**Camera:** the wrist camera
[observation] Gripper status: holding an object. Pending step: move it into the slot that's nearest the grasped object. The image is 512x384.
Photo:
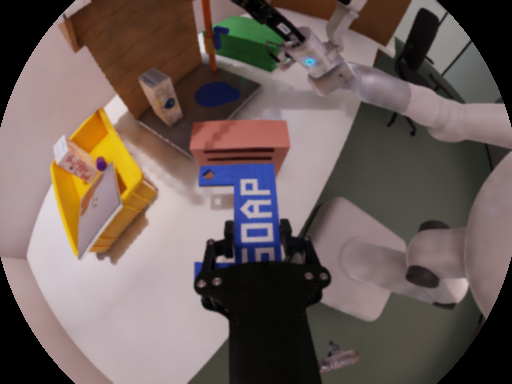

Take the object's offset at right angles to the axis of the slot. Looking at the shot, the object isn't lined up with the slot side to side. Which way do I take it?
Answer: Right
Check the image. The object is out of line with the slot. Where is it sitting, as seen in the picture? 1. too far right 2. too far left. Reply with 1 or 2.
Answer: 2
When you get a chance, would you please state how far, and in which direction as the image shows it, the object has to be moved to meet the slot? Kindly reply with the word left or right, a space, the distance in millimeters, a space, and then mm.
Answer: right 2.7 mm
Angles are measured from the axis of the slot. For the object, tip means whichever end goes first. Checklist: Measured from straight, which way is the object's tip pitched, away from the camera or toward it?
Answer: The tip is pitched 7° away from the camera.
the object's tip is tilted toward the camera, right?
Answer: no
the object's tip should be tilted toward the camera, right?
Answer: yes
